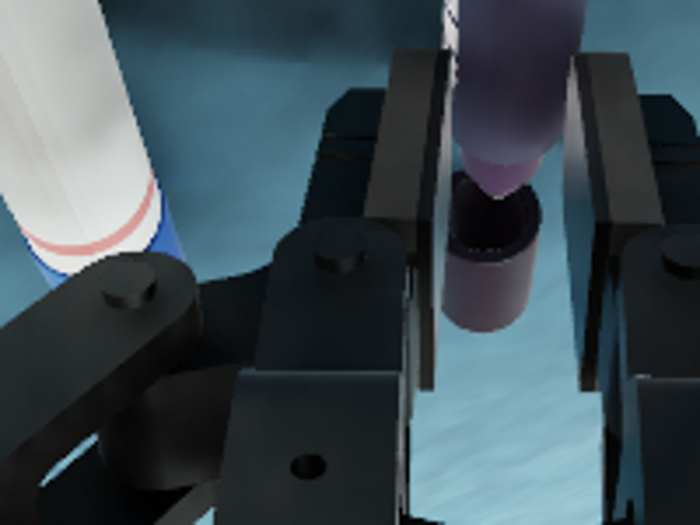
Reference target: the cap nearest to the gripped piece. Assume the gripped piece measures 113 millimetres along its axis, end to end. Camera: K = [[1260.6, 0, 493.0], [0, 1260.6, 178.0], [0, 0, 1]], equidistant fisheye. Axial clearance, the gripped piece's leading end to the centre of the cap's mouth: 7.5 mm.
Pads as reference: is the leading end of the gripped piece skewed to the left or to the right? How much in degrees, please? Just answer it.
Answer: 1 degree left

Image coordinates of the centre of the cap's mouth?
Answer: (485, 213)

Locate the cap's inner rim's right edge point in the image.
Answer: (526, 215)

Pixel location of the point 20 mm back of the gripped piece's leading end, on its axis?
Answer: (503, 130)

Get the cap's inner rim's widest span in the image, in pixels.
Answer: 81

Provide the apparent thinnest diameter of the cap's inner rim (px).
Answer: 72

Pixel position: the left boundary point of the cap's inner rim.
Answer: (445, 210)

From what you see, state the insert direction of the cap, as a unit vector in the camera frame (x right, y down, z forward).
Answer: [-0.02, 0.46, 0.89]

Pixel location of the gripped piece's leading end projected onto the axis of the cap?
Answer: (486, 191)

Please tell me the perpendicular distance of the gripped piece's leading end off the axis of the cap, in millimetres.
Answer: 1.6
